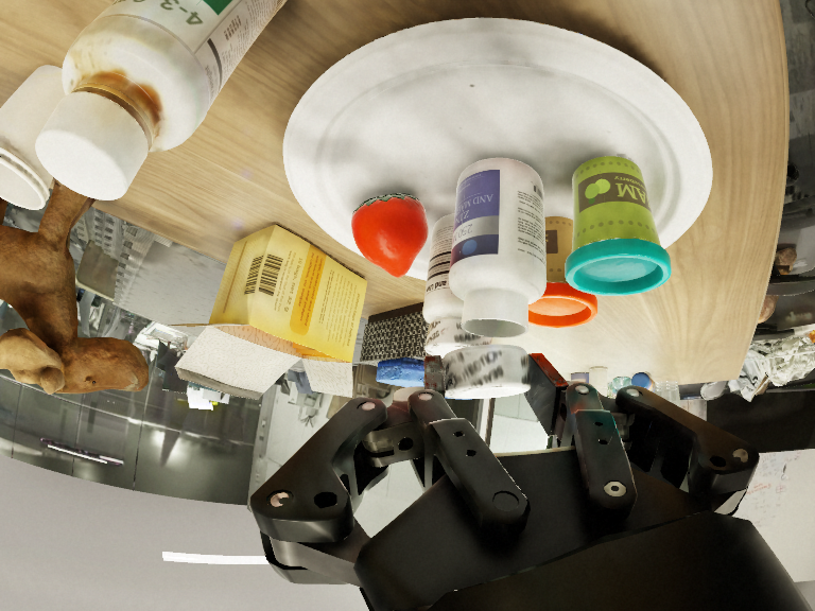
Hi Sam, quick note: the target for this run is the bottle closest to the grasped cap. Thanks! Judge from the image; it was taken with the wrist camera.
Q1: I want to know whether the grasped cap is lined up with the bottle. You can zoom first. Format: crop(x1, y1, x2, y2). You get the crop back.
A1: crop(370, 300, 530, 460)
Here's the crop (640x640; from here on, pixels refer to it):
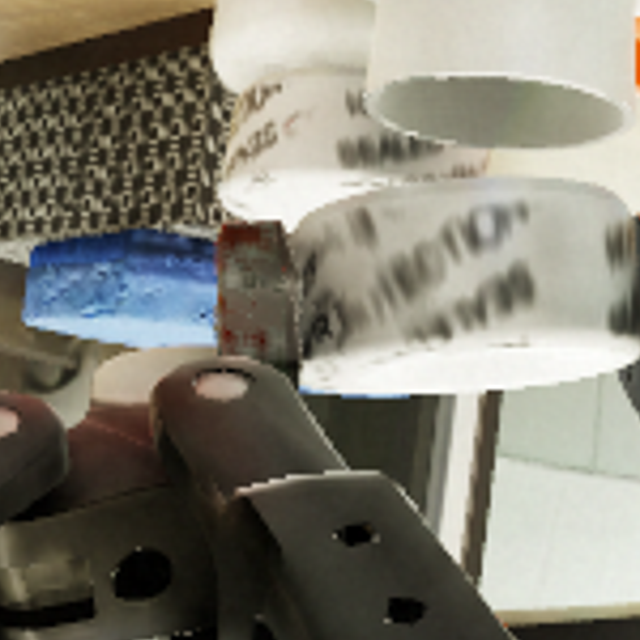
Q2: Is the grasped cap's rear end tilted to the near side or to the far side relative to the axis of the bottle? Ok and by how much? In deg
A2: 1 degree to the near side
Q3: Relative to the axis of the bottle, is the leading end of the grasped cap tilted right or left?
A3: left
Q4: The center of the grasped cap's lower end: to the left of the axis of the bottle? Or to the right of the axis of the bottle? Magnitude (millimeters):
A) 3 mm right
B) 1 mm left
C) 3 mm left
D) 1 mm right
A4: C
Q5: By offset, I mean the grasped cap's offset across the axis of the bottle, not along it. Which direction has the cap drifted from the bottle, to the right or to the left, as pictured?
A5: It has drifted to the left.
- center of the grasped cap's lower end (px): (459, 216)
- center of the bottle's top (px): (499, 115)
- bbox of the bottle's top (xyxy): [364, 73, 635, 152]
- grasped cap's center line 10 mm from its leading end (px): (465, 304)
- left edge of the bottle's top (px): (361, 105)
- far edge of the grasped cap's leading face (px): (458, 251)
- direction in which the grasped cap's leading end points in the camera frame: [-0.01, -0.93, 0.35]
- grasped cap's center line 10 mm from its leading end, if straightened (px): (451, 304)
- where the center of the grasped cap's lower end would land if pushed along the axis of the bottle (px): (468, 117)
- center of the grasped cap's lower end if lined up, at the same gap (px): (491, 215)
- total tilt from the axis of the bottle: 9 degrees
